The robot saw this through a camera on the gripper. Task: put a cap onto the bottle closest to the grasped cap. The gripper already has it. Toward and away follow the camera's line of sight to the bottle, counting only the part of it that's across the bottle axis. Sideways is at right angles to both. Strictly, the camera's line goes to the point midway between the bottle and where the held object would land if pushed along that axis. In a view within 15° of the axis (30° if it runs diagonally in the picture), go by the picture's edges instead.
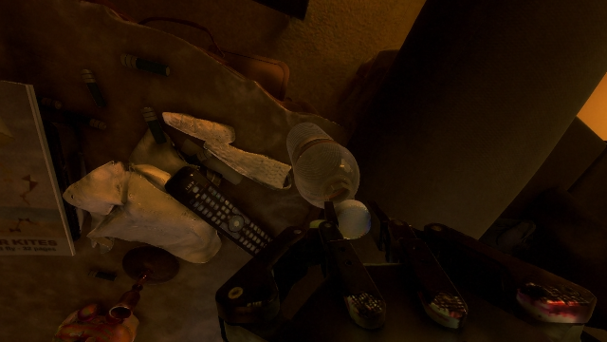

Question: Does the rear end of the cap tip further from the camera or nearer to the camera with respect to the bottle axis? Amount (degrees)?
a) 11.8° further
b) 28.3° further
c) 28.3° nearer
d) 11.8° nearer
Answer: d
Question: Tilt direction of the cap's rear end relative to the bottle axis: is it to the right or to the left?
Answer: left
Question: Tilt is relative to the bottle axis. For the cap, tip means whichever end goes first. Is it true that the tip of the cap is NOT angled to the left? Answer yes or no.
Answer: yes
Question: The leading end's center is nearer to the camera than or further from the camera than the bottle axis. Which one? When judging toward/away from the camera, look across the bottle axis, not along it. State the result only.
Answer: further
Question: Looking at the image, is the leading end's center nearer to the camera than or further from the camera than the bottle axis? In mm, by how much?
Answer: 12.1 mm further
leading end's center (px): (350, 216)
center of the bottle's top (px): (341, 198)
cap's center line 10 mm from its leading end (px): (352, 222)
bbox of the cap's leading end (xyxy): [331, 199, 368, 232]
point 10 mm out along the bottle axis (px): (345, 205)
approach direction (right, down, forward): [-0.15, -0.38, 0.91]
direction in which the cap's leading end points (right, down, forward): [0.02, -0.26, 0.97]
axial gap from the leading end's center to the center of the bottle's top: 9.6 mm
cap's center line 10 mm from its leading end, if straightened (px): (354, 224)
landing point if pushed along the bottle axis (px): (346, 209)
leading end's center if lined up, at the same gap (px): (345, 205)
